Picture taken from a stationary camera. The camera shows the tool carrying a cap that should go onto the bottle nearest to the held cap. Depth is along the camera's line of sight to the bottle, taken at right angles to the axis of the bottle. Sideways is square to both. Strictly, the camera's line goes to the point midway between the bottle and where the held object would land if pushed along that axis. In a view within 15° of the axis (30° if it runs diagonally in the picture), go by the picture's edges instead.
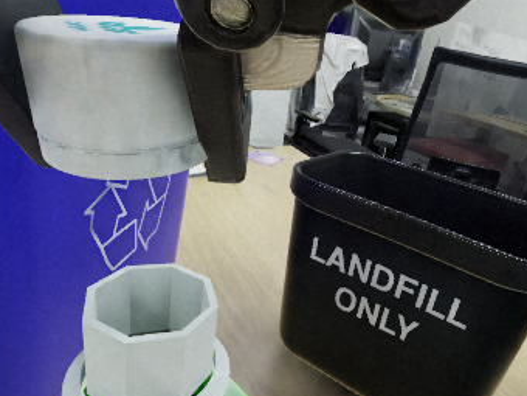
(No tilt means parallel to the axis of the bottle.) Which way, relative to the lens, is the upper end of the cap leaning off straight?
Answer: Toward the lens
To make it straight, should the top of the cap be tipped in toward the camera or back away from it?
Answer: It should be tipped 4 degrees back away from the camera.
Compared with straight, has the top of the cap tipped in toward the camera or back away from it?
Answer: It has tipped 4 degrees in toward the camera.
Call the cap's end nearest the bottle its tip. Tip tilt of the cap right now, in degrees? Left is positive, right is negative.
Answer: -6°
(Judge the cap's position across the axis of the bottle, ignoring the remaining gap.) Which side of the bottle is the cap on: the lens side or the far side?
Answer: the far side
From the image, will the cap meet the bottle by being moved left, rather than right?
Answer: No
